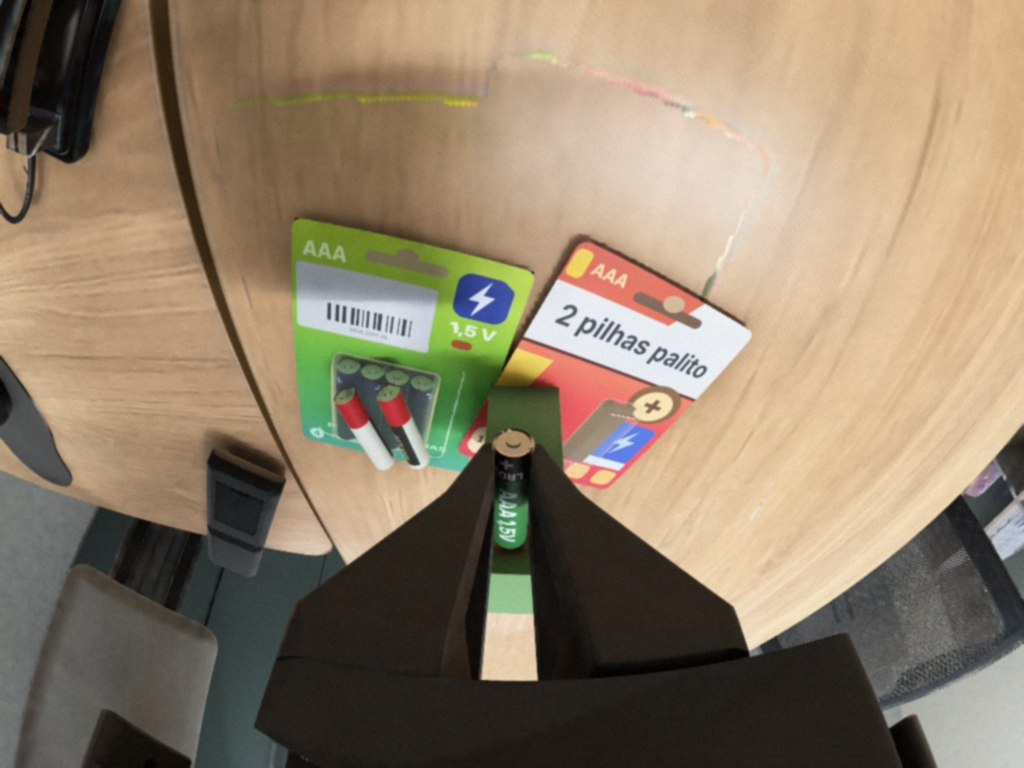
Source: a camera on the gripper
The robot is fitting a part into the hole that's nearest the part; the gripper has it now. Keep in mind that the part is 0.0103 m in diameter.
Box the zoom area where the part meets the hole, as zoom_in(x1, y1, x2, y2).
zoom_in(430, 460, 570, 600)
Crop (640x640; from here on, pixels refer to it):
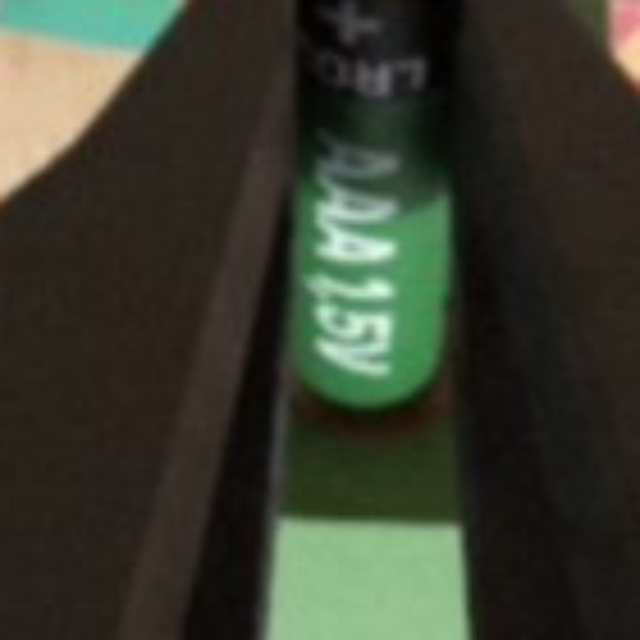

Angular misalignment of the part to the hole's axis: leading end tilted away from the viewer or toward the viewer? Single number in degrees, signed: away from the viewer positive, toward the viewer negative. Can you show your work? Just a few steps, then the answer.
If it were straight, the part would be seen about 28° from end-on
It's seen about 31° from end-on
Its tail end leans 31 - 28 = 3° away from the viewer, so its leading end points toward the viewer
Answer: -3

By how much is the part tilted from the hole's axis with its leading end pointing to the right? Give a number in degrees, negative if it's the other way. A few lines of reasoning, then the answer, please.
Leading end at (365, 345)
30 mm back along its center line: (375, 77)
If it were straight, that would be at (379, 103)
The difference has a component of 5.8 px to the left
At about 17.45 px/mm, that's 5.8 / 17.45 = 0.3 mm
Its tail end leans asin(0.3 / 30) = 1° that way, so its leading end points to the right
Answer: 1

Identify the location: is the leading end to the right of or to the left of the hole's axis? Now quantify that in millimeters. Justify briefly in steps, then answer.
Leading end at (365, 345), hole at (370, 353)
Gap along the axis ≈ 0.5 mm
Pushed straight in, it lands at (365, 349)
Its miss has a component of 5.2 px to the left
Scale that way ≈ 14.52 px/mm
Offset = 5.2 / 14.52 = 0.4 mm
Answer: 0.4 mm left

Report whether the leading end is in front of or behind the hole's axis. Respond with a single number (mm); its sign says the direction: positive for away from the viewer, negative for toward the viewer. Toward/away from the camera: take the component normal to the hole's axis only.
0.3

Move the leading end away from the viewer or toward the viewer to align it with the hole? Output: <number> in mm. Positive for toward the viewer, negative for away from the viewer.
0.3

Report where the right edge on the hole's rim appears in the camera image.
(460, 357)

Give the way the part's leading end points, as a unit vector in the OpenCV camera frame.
[-0.02, 0.77, 0.64]

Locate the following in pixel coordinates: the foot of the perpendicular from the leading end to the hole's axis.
(370, 349)
